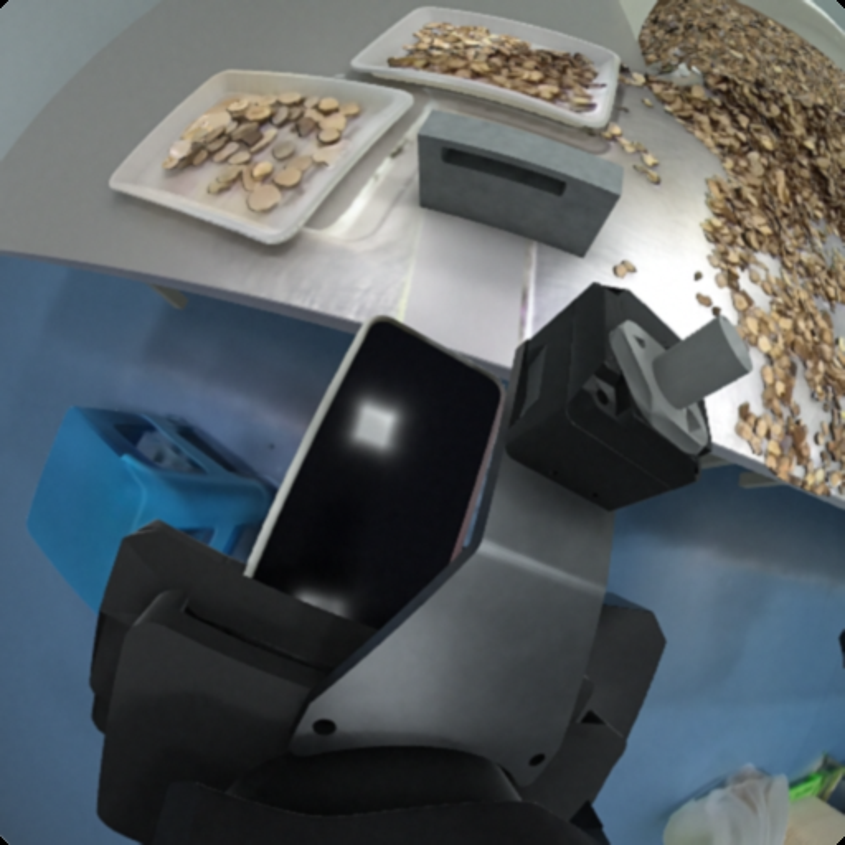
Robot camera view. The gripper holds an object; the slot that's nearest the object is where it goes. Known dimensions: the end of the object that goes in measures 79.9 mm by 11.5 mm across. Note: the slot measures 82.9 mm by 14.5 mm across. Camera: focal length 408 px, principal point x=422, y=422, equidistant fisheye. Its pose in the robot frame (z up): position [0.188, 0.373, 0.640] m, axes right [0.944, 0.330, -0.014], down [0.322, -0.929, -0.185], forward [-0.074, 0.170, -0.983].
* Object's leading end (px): x=441, y=349
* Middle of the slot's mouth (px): x=502, y=170
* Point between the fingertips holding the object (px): x=333, y=618
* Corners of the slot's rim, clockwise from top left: x=441, y=146, x=567, y=182, x=561, y=197, x=440, y=161
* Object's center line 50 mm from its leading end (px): x=406, y=437
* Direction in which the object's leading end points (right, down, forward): [0.33, -0.85, 0.41]
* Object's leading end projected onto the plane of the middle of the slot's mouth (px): x=506, y=171
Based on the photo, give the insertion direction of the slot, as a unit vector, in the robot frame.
[0.00, 1.00, 0.00]
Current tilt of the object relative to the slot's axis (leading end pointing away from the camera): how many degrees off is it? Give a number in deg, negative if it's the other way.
14.7
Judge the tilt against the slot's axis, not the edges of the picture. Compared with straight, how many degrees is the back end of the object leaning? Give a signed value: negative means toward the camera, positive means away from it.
-14.7°
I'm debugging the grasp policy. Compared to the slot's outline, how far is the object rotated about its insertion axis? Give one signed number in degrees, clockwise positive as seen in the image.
18.9°
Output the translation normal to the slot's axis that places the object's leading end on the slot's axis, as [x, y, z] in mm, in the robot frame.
[-2.4, 0.0, 0.3]
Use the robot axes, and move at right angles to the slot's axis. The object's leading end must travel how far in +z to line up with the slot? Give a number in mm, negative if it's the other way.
0
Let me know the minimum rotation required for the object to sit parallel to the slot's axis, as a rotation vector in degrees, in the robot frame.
[15, 0, 0]
